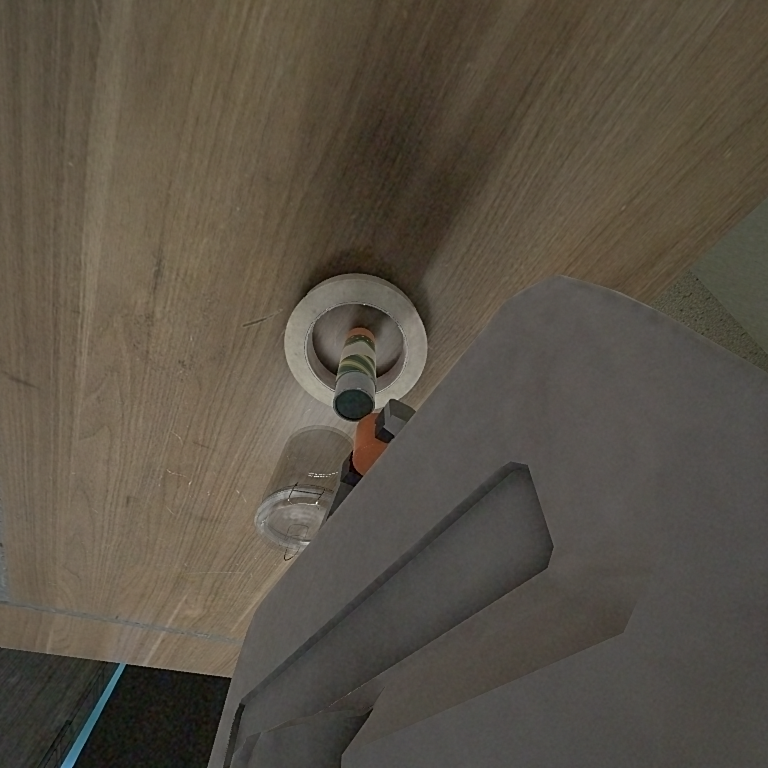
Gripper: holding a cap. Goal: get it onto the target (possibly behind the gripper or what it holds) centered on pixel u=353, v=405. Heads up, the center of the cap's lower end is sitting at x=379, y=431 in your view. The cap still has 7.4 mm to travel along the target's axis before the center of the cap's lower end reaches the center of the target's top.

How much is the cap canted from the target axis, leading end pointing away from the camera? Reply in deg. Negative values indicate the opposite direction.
+2

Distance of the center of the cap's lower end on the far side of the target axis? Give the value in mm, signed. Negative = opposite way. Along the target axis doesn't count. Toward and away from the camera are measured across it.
+13

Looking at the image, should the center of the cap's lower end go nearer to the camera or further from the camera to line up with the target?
Nearer
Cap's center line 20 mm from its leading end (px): x=378, y=455
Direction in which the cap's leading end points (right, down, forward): [0.00, -0.48, 0.88]
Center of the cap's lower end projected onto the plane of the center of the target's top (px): x=378, y=423
